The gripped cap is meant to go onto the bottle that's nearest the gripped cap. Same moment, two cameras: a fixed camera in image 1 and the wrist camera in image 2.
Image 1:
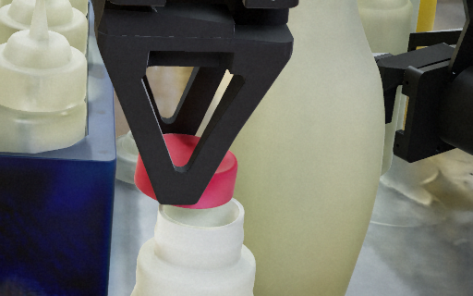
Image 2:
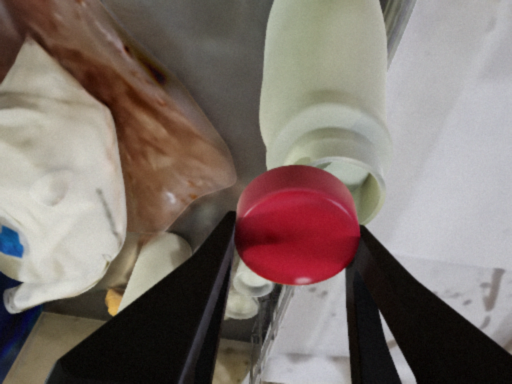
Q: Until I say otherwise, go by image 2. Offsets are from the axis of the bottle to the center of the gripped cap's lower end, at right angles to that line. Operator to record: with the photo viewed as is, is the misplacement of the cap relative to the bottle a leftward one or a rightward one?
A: Leftward
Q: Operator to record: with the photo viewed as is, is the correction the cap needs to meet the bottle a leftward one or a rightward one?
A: Rightward
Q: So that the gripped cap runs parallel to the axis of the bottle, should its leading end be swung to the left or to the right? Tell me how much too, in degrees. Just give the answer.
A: Right, 1°
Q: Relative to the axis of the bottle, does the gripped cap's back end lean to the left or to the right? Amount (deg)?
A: Right, 1°
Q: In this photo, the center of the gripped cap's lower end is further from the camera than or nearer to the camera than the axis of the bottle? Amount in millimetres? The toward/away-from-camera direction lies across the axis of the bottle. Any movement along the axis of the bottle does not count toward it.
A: Further, 3 mm
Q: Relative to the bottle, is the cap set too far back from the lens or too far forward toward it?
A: Too far back from the lens, 3 mm.
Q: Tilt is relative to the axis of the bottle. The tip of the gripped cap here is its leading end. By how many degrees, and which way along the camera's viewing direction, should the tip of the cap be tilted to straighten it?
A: 5° toward the camera
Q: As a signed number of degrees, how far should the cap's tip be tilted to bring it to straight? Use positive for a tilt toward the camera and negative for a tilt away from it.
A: +5°
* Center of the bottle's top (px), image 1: (201, 208)
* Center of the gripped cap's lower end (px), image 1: (183, 185)
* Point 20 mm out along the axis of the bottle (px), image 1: (205, 160)
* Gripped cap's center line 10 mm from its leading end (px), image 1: (187, 162)
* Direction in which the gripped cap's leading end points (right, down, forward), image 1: [-0.17, 0.90, 0.40]
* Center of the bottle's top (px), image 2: (334, 199)
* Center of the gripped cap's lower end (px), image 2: (295, 215)
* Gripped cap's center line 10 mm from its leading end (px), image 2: (296, 235)
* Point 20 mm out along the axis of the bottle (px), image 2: (340, 243)
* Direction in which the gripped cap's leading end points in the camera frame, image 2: [0.06, -0.55, 0.83]
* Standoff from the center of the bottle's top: 3 mm
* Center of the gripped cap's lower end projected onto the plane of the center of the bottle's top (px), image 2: (295, 208)
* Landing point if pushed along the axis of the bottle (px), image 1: (183, 194)
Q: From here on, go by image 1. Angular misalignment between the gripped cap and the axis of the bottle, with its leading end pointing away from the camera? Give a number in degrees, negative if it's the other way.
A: -1
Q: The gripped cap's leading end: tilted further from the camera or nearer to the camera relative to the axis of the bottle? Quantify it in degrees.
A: Nearer, 1°
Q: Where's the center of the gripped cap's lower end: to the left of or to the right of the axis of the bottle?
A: Left
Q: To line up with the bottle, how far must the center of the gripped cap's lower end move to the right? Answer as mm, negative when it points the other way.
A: 7
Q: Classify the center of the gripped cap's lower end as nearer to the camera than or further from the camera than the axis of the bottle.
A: Further
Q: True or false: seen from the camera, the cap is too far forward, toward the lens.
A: False
